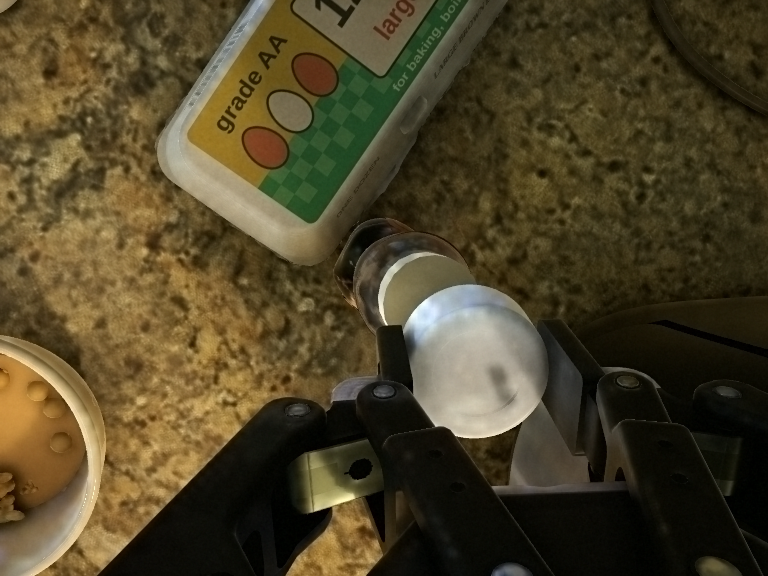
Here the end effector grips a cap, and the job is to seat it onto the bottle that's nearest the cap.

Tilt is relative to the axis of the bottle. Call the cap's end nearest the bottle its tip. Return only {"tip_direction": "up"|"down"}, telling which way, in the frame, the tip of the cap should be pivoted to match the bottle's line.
{"tip_direction": "down"}
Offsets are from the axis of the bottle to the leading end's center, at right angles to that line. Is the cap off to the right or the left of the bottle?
It's off to the right.
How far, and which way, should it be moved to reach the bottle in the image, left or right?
4.0 mm left
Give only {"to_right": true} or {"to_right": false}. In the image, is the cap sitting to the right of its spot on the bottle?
{"to_right": true}
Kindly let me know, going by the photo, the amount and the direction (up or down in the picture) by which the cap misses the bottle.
Down, 8.7 mm
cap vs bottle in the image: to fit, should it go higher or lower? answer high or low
high
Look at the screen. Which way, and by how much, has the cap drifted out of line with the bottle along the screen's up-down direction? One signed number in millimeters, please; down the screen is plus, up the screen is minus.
+8.7 mm
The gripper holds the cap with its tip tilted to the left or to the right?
The tip is tilted to the right.
